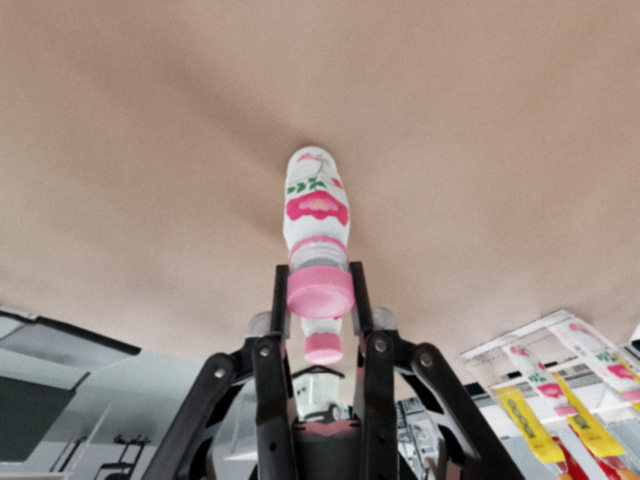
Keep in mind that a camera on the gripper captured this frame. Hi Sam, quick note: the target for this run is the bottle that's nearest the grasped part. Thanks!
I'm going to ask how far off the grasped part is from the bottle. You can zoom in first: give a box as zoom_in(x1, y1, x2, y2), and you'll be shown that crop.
zoom_in(270, 230, 370, 330)
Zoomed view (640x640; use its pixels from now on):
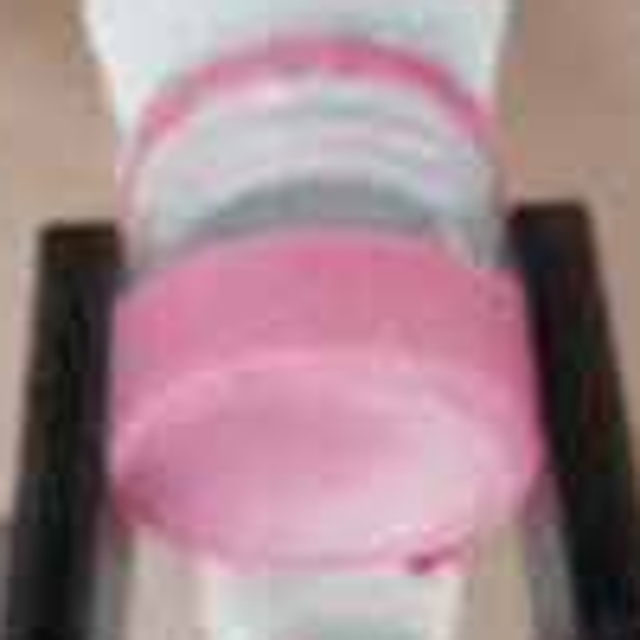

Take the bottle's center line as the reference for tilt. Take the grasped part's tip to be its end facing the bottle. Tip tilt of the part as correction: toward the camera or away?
As correction, the tip should be tilted 6° away from the camera.

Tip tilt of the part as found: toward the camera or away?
As found, the tip is tilted 6° toward the camera.

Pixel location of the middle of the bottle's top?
(319, 291)

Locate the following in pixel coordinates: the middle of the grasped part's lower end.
(319, 360)

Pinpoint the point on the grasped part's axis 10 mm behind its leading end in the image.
(324, 460)

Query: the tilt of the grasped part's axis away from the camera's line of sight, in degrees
58°

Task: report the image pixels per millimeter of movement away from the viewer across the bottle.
6.8

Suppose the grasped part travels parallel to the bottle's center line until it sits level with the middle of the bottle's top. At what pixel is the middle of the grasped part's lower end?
(314, 288)

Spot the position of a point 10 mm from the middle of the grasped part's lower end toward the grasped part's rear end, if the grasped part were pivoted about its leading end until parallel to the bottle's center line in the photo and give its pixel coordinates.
(326, 453)
